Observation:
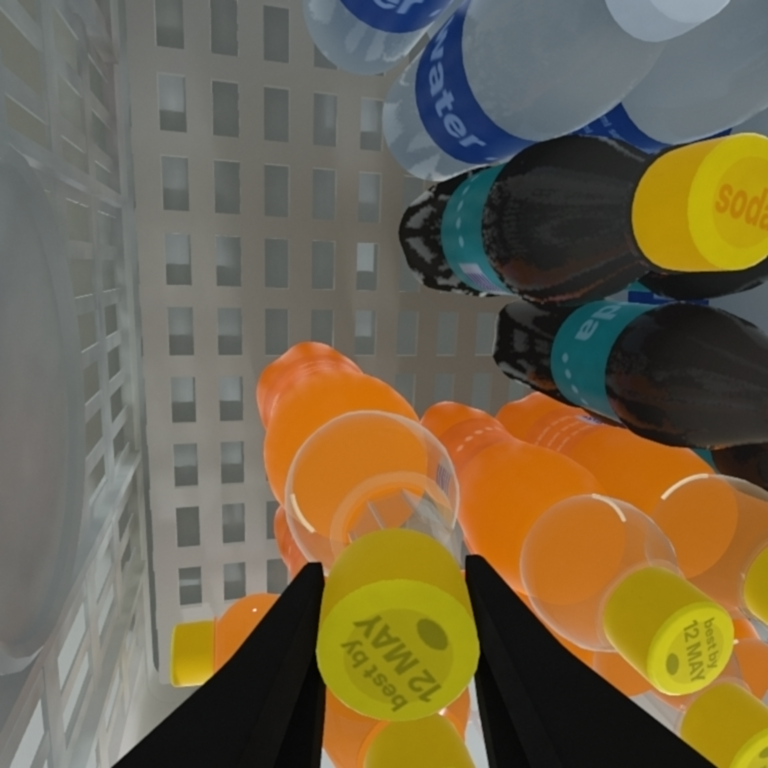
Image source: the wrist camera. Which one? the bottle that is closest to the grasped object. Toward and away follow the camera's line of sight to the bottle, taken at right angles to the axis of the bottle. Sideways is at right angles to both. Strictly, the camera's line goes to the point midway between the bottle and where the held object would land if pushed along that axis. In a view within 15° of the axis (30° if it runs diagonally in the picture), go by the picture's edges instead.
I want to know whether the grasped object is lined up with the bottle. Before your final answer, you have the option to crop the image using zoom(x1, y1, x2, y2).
zoom(260, 448, 580, 768)
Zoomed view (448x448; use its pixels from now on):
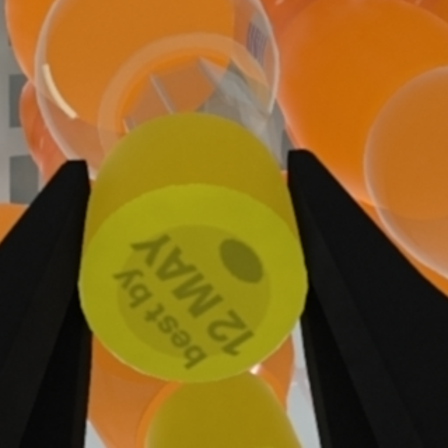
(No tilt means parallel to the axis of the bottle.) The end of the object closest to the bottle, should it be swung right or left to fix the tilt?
It should be swung left.
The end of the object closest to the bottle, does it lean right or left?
It leans right.
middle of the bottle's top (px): [214, 164]
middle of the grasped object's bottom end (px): [188, 201]
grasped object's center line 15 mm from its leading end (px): [192, 271]
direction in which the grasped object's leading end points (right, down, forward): [-0.01, -0.22, 0.98]
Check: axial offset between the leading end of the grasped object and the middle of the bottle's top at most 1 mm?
no
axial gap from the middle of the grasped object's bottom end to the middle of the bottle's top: 8.4 mm
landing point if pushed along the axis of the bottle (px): [173, 170]
